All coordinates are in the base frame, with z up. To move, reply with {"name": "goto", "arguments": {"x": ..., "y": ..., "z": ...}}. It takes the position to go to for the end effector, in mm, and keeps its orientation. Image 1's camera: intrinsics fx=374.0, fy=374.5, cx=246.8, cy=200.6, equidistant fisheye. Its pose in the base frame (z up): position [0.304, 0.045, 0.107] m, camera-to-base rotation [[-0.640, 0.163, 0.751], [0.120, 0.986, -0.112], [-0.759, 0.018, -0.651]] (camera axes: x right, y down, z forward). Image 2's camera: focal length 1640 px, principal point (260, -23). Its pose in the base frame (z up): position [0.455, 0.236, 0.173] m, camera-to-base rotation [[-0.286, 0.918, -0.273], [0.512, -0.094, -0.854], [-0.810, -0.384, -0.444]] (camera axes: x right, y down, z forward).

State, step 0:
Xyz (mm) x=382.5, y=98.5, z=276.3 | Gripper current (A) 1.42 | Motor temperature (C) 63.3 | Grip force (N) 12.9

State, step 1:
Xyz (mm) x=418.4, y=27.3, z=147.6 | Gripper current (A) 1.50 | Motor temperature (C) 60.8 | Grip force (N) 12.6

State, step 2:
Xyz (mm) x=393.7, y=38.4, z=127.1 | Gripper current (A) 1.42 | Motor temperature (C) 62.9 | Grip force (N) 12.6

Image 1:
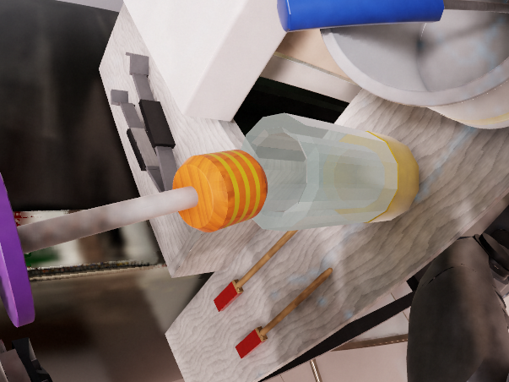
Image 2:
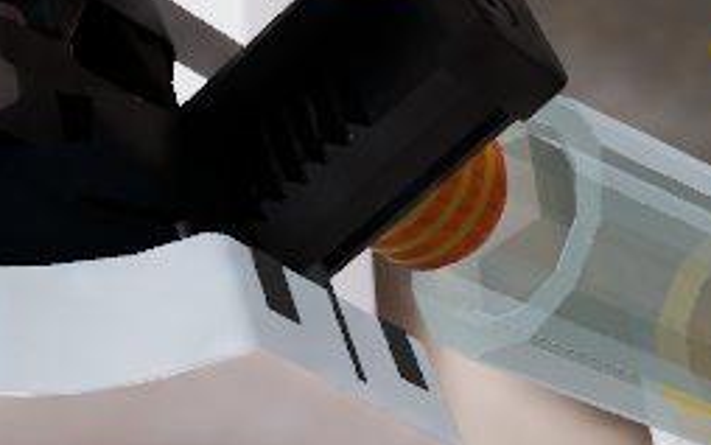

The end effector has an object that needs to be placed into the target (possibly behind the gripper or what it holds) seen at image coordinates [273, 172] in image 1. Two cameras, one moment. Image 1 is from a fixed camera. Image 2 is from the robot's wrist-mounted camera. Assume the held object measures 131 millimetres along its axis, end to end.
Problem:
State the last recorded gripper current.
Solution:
1.42 A
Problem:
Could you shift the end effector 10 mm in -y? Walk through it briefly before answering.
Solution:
Now at x=393.7, y=38.4, z=127.1
Move by x=0.0, y=-10.0, z=0.0
x: 393.7 + 0.0 = 393.7
y: 38.4 - 10.0 = 28.4
z: 127.1 + 0.0 = 127.1
So: {"name": "goto", "arguments": {"x": 393.7, "y": 28.4, "z": 127.1}}
